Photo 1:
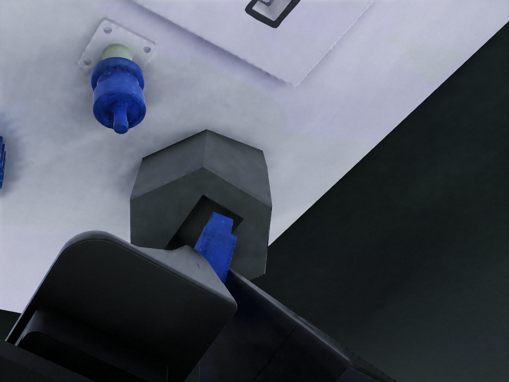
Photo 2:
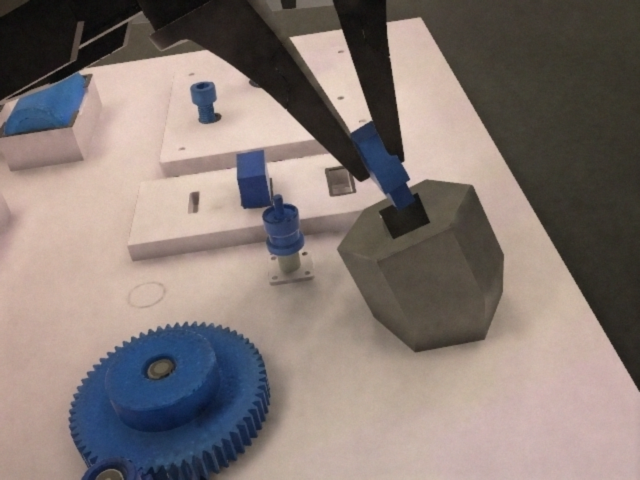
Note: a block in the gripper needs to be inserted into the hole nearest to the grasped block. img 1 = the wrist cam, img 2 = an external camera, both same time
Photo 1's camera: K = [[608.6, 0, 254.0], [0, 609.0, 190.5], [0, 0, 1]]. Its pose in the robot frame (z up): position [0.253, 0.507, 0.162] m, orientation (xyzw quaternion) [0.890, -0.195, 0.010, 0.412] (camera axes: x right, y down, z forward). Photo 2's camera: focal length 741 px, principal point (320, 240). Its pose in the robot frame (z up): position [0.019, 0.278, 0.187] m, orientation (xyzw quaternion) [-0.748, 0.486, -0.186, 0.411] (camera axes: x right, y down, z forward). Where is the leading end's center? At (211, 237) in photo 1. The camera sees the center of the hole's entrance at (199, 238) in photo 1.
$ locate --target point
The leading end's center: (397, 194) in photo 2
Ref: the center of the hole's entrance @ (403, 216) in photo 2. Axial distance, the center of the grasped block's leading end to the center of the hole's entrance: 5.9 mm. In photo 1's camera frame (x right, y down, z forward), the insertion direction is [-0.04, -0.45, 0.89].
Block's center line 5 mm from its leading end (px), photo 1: (209, 248)
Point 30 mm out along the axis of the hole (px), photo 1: (194, 295)
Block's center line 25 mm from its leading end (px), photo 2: (366, 135)
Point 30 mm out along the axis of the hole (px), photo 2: (364, 139)
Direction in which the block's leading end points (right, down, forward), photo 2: [0.45, 0.72, 0.52]
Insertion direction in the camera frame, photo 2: [0.45, 0.81, 0.38]
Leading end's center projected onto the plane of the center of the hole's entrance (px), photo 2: (404, 209)
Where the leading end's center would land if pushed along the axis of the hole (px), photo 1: (212, 227)
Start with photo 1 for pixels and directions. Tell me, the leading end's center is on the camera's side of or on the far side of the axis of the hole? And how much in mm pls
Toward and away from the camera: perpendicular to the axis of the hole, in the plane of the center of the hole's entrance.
Camera's side, 4.1 mm
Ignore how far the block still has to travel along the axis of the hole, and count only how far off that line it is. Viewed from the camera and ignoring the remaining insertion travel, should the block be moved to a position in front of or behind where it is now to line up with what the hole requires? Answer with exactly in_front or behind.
behind
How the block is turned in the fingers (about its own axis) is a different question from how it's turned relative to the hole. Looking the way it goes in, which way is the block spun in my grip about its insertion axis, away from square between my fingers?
Counterclockwise
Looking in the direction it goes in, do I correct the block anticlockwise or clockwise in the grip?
clockwise
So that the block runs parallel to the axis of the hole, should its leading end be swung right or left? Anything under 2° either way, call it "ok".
Left
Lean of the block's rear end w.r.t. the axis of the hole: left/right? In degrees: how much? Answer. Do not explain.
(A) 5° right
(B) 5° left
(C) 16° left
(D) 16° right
B
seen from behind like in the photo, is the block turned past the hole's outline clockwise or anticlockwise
anticlockwise
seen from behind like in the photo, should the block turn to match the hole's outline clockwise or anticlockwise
clockwise
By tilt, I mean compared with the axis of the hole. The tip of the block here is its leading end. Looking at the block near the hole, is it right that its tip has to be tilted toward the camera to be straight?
No
